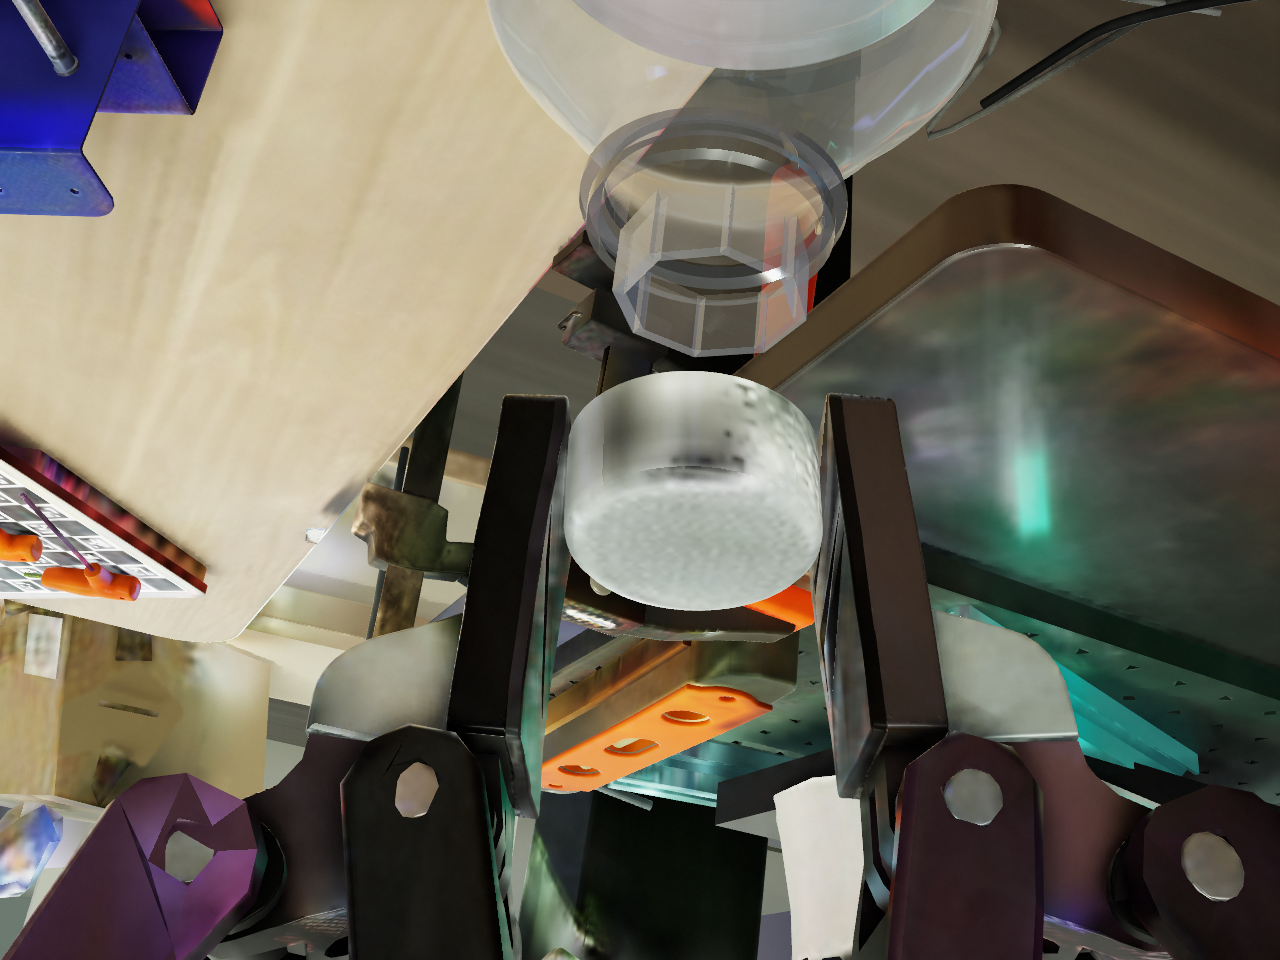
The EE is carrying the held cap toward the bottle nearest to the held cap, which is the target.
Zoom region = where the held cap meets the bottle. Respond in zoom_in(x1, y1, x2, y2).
zoom_in(520, 160, 1020, 660)
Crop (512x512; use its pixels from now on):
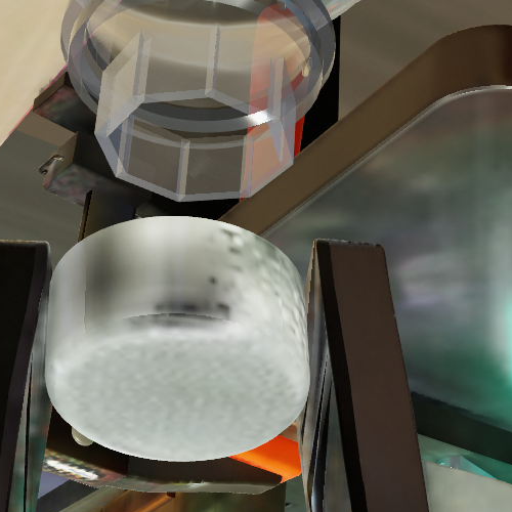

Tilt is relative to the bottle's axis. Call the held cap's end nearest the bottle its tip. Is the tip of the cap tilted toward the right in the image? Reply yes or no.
no
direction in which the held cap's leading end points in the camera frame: [0.03, -0.82, 0.58]

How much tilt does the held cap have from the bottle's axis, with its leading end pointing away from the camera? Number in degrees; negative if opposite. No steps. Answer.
8.3

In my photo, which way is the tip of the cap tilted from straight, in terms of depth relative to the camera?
Away from the camera
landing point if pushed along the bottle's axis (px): (191, 149)
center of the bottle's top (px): (193, 148)
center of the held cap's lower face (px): (176, 300)
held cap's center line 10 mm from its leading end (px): (175, 384)
